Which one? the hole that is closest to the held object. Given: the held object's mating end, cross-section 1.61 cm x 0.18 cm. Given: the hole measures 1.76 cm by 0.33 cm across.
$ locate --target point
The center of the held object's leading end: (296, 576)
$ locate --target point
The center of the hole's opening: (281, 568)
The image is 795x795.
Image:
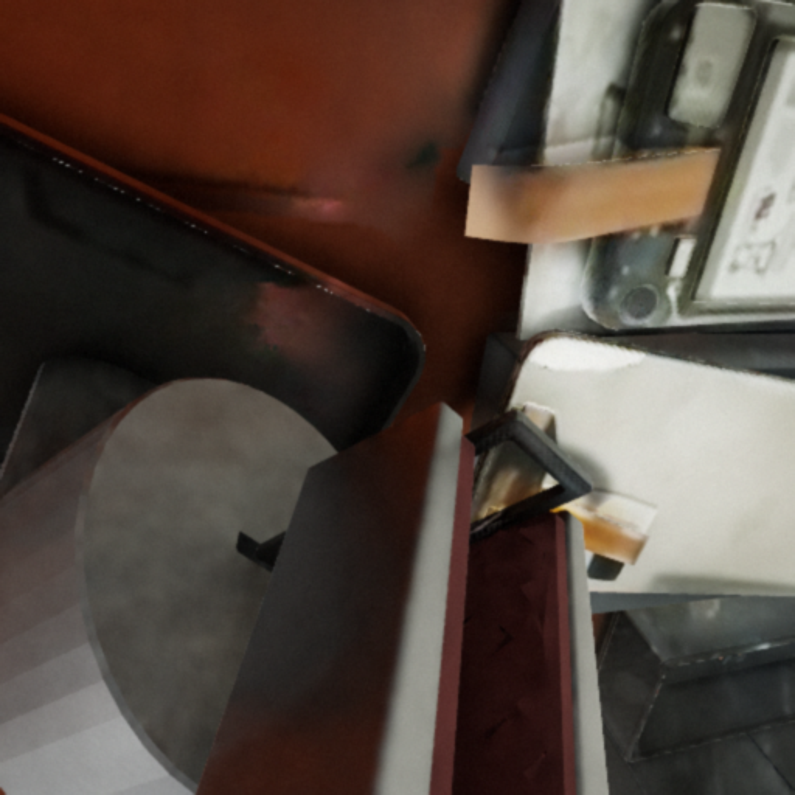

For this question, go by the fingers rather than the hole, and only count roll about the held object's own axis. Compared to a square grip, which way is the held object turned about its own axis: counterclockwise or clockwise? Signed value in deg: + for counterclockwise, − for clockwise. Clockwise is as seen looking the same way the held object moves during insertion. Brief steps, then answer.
Across its leading end, its midline runs from (253, 551) to (335, 599)
Square in the fingers, that would run from (253, 551) to (335, 599)
So it's rolled about 0°
=> 0
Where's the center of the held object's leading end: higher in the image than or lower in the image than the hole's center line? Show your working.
Leading end at (296, 576), hole at (281, 568)
Gap along the axis ≈ 2.2 mm
Pushed straight in, it lands at (285, 581)
Its miss has a component of 13.3 px down in the image
Scale that way ≈ 6.87 px/mm
Offset = 13.3 / 6.87 = 1.9 mm
=> Lower
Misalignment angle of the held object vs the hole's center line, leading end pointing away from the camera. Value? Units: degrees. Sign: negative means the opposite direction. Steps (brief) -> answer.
If it were straight, the held object would be seen about 51° from end-on
It's seen about 45° from end-on
Its tail end leans 51 - 45 = 6° closer to the camera, so its leading end points farther from the camera
=> 6
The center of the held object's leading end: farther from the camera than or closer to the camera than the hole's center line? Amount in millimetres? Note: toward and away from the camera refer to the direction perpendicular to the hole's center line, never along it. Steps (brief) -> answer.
Leading end at (296, 576), hole at (281, 568)
Gap along the axis ≈ 2.2 mm
Pushed straight in, it lands at (285, 581)
Its miss has a component of 1.1 px closer to the camera
Scale that way ≈ 4.48 px/mm
Offset = 1.1 / 4.48 = 0.2 mm
=> 0.2 mm closer
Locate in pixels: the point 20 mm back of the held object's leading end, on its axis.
(395, 527)
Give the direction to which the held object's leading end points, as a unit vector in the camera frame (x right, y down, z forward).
[-0.73, 0.46, 0.51]
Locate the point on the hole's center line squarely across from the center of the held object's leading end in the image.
(292, 563)
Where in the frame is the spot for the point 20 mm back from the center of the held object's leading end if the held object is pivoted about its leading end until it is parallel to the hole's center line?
(405, 526)
